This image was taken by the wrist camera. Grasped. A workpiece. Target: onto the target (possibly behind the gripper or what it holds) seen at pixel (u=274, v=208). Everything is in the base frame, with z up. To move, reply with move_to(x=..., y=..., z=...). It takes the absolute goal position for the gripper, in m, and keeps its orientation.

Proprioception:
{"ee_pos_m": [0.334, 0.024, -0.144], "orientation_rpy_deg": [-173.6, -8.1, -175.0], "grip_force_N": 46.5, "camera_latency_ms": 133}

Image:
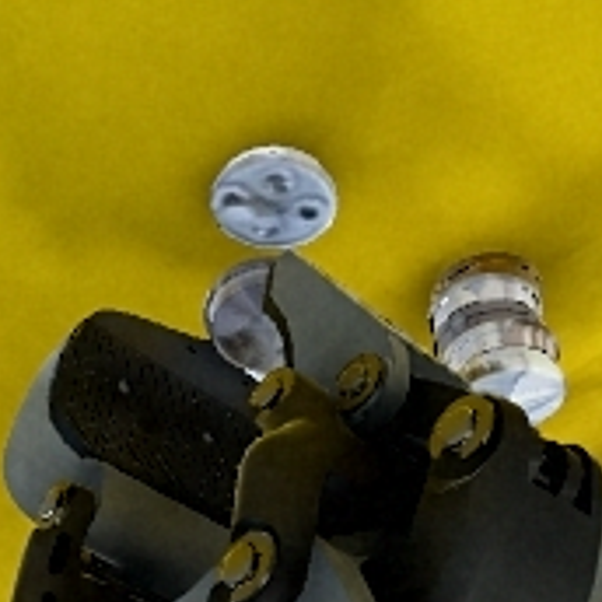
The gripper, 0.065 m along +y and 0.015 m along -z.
move_to(x=0.334, y=0.089, z=-0.159)
